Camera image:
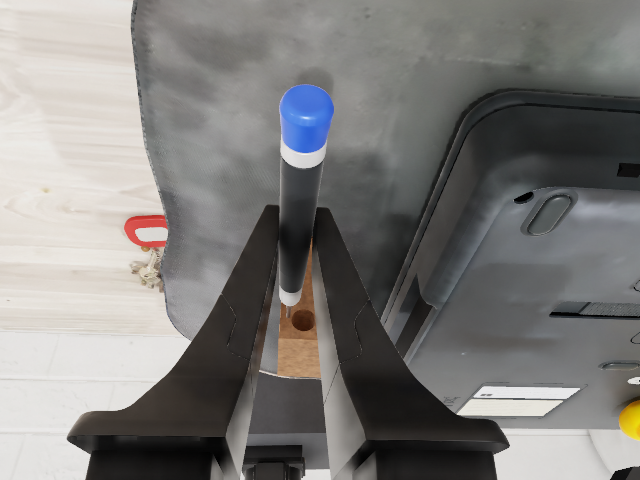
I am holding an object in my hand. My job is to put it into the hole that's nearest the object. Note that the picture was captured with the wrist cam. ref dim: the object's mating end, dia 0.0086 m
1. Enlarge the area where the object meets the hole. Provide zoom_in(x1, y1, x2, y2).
zoom_in(250, 250, 350, 350)
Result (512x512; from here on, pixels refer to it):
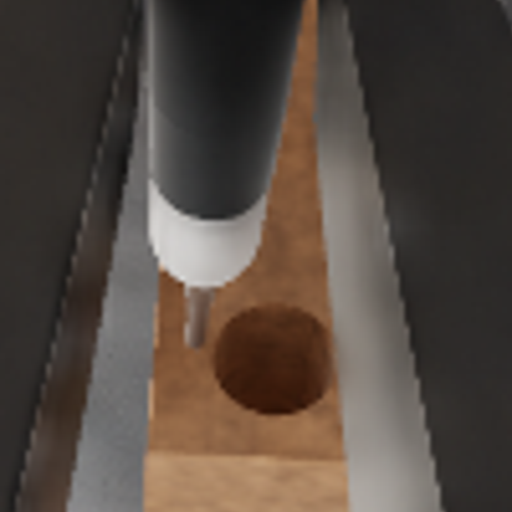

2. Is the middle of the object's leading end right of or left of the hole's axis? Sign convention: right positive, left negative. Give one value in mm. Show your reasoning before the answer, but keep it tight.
Leading end at (195, 350), hole at (275, 358)
Gap along the axis ≈ 1.1 mm
Pushed straight in, it lands at (194, 357)
Its miss has a component of 80.1 px left
Scale that way ≈ 12.87 px/mm
Offset = 80.1 / 12.87 = 6.2 mm
=> -6.2

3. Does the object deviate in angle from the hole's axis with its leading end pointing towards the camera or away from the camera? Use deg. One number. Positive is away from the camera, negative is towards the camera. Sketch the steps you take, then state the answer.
Leading end at (195, 350)
30 mm back along its center line: (211, 166)
If it were straight, that would be at (207, 140)
The difference has a component of 24.8 px towards the camera
At about 12.45 px/mm, that's 24.8 / 12.45 = 2.0 mm
Its rear end leans asin(2.0 / 30) = 4° that way, so its leading end points away from the camera
=> +4

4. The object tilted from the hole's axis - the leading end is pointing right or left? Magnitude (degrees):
left, 1°

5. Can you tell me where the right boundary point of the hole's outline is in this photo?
(337, 363)

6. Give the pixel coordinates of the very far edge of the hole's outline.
(279, 303)

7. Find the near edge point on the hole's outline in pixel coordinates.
(270, 415)

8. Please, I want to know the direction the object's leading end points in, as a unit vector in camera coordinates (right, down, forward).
[-0.09, 0.54, 0.83]

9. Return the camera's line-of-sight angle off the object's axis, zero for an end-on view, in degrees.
24°

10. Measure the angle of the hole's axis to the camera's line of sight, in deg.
28°

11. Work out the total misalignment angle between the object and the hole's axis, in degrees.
4°
